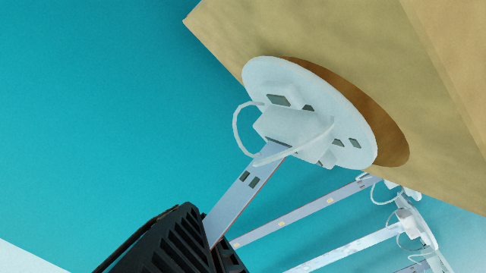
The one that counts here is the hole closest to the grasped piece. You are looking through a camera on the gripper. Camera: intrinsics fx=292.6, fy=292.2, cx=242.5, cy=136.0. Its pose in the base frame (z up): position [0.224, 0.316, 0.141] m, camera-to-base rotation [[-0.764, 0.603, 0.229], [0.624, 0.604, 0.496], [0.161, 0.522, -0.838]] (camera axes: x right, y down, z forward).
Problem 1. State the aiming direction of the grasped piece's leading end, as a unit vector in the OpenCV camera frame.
[0.64, -0.75, 0.19]
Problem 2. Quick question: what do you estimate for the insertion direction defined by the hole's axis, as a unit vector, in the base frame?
[-0.92, 0.00, -0.40]
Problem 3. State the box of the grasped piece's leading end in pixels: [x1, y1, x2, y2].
[246, 54, 378, 163]
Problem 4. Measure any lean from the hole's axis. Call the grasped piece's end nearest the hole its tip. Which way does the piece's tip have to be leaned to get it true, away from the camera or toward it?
Toward
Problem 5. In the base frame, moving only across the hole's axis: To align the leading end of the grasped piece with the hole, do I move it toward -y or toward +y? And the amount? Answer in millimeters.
3.8 mm +y
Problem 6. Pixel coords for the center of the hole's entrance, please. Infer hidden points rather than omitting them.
[329, 115]
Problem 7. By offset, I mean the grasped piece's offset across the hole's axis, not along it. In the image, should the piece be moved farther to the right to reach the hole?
Yes
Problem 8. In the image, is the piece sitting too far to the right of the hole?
No
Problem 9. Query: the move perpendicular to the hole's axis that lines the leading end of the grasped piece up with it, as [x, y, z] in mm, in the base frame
[-1.5, 3.8, 3.4]
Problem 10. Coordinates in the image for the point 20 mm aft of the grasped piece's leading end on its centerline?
[259, 169]
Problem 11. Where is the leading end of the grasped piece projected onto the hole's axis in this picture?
[321, 124]
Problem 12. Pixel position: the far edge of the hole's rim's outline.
[313, 132]
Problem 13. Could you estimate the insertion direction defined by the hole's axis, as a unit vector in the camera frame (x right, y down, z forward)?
[0.64, -0.76, 0.13]
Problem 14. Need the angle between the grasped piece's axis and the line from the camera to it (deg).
68
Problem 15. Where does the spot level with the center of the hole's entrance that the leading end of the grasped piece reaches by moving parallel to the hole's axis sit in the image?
[312, 104]
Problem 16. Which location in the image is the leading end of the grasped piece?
[305, 113]
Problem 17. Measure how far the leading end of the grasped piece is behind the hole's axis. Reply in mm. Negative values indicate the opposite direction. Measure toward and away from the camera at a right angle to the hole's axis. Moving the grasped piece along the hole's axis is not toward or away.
0.6
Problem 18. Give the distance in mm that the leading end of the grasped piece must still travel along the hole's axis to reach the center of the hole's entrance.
3.3 mm
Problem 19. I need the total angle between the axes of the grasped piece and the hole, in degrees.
4
